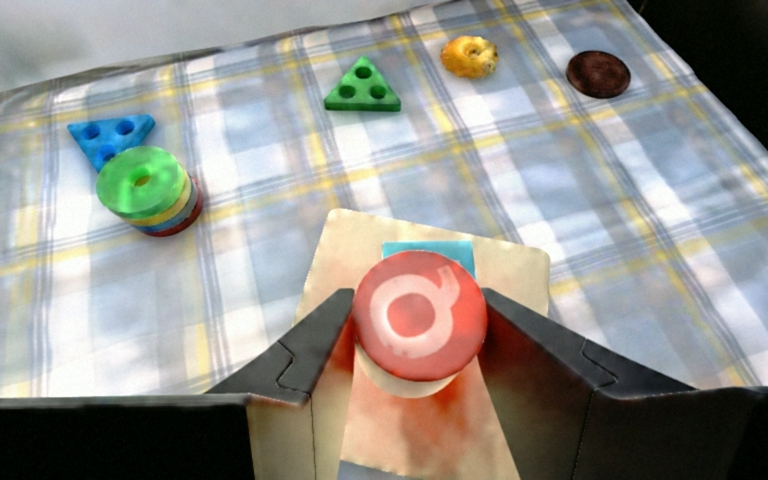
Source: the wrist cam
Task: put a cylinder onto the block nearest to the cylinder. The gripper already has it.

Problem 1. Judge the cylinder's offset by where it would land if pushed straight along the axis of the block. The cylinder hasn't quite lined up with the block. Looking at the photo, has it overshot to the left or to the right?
It has overshot to the left.
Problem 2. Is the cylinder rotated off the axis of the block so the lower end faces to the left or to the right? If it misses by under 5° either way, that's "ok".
ok
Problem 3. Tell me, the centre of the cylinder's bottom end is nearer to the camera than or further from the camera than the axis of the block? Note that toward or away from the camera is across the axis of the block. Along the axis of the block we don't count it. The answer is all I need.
Nearer
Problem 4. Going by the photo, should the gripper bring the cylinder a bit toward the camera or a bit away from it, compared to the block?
A bit away from the camera, 20 mm.
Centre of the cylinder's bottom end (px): (409, 341)
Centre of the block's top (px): (430, 282)
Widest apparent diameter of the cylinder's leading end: 110 px
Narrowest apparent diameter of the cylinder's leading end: 106 px
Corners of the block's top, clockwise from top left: (381, 240), (472, 238), (484, 328), (384, 331)
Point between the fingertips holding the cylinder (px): (405, 307)
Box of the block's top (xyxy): [381, 238, 484, 331]
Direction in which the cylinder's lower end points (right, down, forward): [-0.04, 0.45, 0.89]
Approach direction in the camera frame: [-0.01, 0.45, 0.89]
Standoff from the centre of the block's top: 3 mm
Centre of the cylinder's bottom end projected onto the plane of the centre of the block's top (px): (408, 343)
